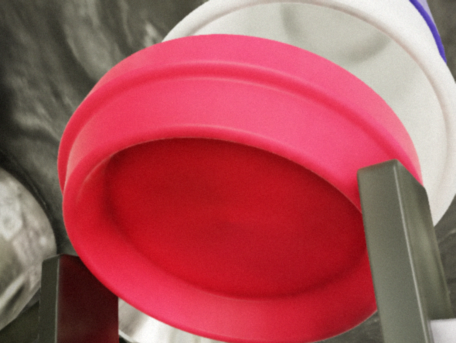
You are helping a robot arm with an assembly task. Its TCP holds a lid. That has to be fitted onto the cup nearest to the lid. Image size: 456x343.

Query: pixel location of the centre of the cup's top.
[284, 156]
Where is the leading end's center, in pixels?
[238, 190]
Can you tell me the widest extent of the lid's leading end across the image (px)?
352
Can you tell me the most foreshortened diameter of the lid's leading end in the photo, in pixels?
251
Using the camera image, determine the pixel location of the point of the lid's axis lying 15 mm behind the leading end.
[226, 233]
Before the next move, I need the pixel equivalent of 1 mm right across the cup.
3.7
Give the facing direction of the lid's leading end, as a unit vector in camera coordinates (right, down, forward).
[0.23, -0.69, 0.69]
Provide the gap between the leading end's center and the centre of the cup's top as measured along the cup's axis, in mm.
12.8
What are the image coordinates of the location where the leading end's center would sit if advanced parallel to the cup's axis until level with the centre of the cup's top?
[249, 165]
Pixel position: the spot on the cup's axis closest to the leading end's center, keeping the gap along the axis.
[275, 182]
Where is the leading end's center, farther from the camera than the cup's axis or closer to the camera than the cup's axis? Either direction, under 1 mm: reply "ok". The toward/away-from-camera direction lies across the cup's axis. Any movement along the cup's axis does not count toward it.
farther
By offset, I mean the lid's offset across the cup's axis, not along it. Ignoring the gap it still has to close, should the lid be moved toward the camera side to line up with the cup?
Yes
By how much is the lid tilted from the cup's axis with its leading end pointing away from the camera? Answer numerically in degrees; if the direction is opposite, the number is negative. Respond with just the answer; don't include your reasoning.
-8
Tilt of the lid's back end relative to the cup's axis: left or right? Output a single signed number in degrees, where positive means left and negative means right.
-7
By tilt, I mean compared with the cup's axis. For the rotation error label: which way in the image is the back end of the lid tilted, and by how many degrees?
Right, 7°
